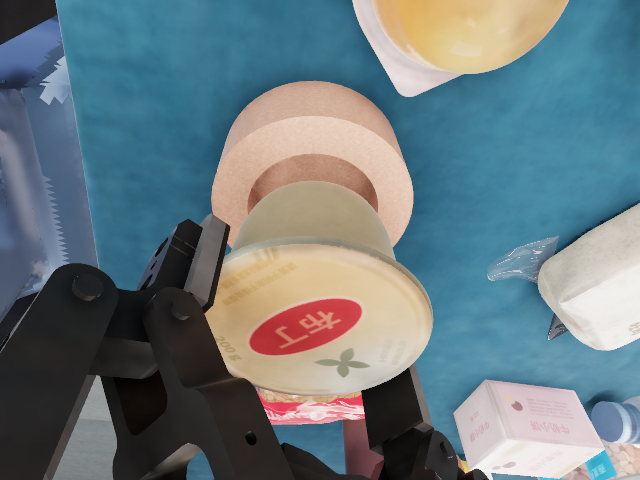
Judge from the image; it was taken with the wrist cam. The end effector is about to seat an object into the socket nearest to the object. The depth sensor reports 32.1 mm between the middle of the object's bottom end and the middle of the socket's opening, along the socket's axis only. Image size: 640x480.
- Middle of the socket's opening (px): (313, 211)
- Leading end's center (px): (314, 234)
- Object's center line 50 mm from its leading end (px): (309, 334)
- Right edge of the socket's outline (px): (378, 210)
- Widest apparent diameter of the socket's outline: 131 px
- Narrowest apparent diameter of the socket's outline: 105 px
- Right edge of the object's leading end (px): (379, 234)
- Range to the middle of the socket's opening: 20.4 cm
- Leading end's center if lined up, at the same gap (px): (314, 256)
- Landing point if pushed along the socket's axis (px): (313, 190)
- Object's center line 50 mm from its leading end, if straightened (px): (317, 334)
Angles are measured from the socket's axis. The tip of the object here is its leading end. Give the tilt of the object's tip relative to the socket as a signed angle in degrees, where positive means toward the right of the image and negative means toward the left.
+2.7°
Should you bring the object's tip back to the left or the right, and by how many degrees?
The left, 2.7°
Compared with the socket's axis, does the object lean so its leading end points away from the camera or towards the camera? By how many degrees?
0.0°
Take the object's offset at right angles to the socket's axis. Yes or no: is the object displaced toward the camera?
Yes
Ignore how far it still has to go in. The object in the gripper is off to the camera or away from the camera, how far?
To the camera, 12.3 mm.
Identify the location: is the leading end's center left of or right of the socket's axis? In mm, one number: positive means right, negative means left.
0.4
